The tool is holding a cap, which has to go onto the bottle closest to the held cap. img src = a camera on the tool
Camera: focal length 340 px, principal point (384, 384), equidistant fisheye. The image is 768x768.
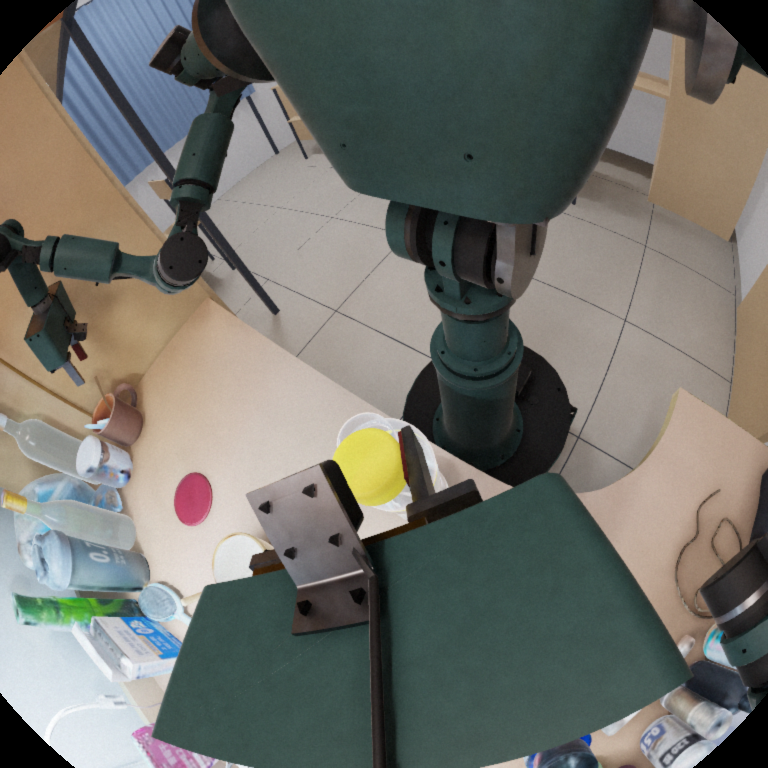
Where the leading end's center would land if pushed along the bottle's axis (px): (381, 475)
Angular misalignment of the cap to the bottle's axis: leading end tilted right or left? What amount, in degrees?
Right, 6.8 deg
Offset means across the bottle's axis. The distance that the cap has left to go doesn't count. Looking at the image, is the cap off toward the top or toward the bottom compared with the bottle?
It's off toward the bottom of the image.
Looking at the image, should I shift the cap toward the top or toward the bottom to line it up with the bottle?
Shift it toward the top of the image.
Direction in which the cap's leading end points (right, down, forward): [0.36, 0.53, 0.77]
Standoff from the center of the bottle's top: 11.3 mm
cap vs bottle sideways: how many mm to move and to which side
10.4 mm, left
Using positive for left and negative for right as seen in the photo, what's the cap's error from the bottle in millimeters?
-10.4 mm
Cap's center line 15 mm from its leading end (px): (364, 462)
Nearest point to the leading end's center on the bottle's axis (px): (358, 434)
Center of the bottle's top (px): (364, 440)
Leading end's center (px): (375, 471)
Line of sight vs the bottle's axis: 25.2 deg
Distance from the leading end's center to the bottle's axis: 25.1 mm
